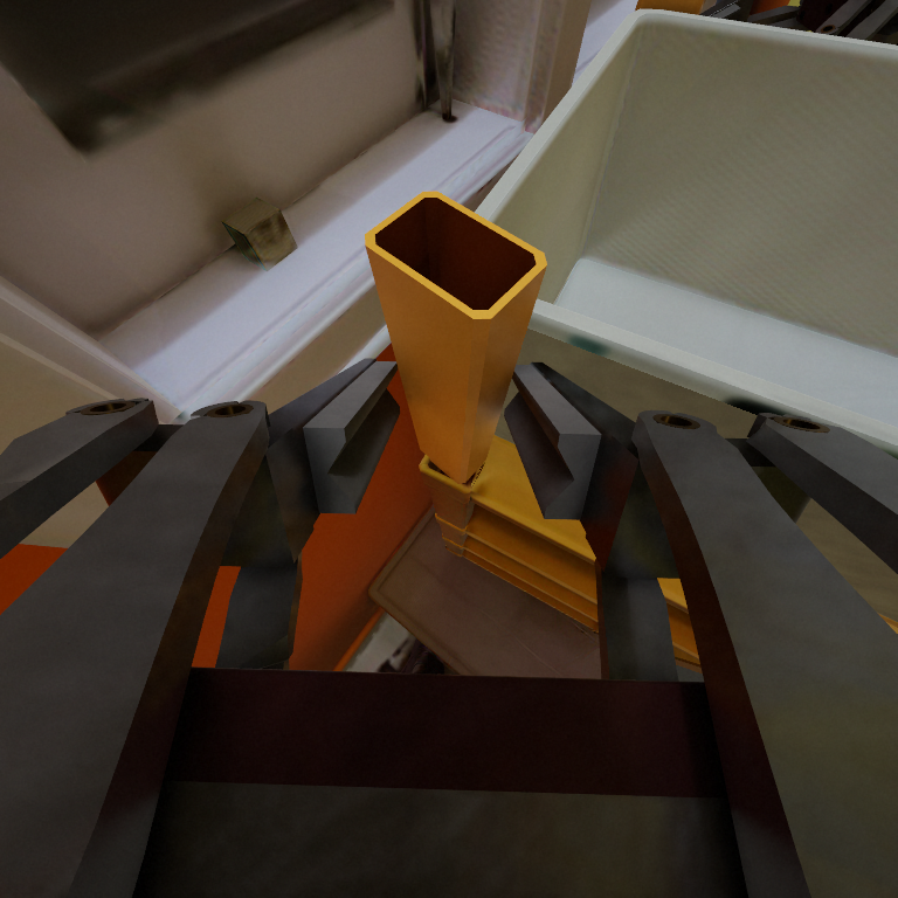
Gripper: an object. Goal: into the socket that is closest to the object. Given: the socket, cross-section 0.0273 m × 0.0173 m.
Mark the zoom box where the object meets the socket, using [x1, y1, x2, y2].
[340, 360, 510, 530]
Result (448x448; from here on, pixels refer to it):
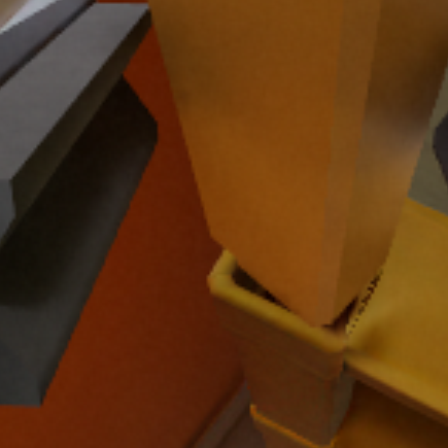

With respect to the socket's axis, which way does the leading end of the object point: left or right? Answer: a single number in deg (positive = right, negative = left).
-1

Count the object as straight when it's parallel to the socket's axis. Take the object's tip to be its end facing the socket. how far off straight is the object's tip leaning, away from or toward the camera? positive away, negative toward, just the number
+2°

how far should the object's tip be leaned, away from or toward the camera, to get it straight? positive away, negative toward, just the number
-2°

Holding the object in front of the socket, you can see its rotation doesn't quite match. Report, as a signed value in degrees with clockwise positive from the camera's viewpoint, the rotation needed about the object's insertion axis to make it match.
-13 degrees

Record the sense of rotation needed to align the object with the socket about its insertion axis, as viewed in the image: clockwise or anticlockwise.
anticlockwise
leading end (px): [297, 270]
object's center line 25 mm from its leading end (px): [297, 233]
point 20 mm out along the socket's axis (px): [294, 243]
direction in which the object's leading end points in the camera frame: [0.01, 0.35, 0.94]
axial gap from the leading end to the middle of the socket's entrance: 4 mm
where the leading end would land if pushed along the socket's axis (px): [297, 276]
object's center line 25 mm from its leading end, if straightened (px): [295, 228]
